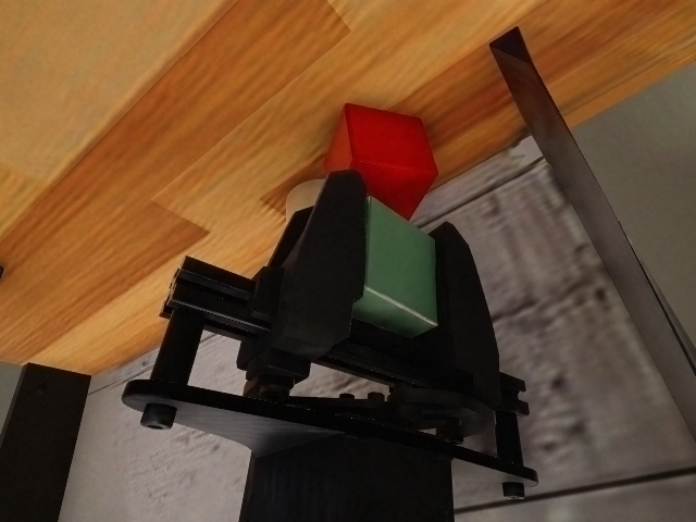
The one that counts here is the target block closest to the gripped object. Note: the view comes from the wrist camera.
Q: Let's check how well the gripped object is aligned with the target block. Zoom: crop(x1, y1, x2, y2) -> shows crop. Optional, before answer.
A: crop(220, 80, 500, 360)
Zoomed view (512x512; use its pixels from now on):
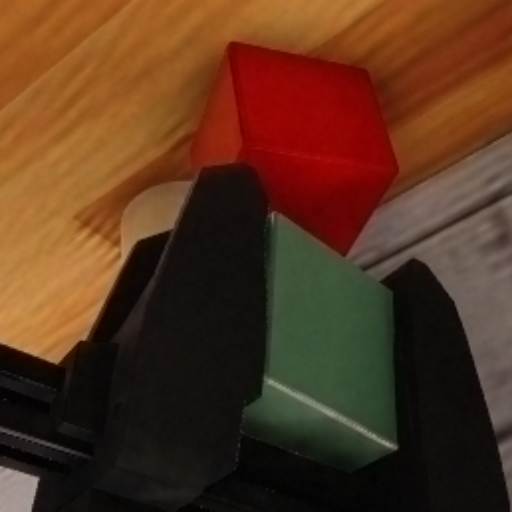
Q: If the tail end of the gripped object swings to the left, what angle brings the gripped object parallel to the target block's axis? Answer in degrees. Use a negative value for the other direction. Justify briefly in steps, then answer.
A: Leading end at (277, 293)
20 mm back along its center line: (271, 400)
If it were straight, that would be at (295, 399)
The difference has a component of 23.6 px to the left
At about 6.64 px/mm, that's 23.6 / 6.64 = 3.6 mm
Its tail end leans asin(3.6 / 20) = 10° that way, so its leading end points to the right
Answer: -10
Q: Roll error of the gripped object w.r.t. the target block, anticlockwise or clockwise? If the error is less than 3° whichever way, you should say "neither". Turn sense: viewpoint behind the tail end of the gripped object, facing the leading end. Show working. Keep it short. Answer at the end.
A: Across its leading end, its midline runs from (209, 252) to (337, 330)
Matched to the target block, that would run from (191, 272) to (358, 314)
So it's rolled about 24° clockwise
Answer: Clockwise
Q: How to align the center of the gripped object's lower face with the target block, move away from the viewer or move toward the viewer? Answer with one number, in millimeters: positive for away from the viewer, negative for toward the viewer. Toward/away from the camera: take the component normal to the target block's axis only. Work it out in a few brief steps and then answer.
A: Leading end at (277, 293), target block at (296, 216)
Gap along the axis ≈ 22.6 mm
Pushed straight on, it lands at (259, 194)
Its miss has a component of 28.5 px toward the viewer
Scale that way ≈ 3.73 px/mm
Offset = 28.5 / 3.73 = 7.6 mm
Answer: 7.6
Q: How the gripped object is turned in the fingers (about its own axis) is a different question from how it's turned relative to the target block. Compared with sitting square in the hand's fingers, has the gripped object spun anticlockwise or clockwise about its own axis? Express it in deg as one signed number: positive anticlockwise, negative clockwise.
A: -9
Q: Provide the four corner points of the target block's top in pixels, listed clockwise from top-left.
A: (245, 144), (403, 171), (337, 273), (199, 257)
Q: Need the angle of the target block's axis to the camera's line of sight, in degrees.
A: 48°
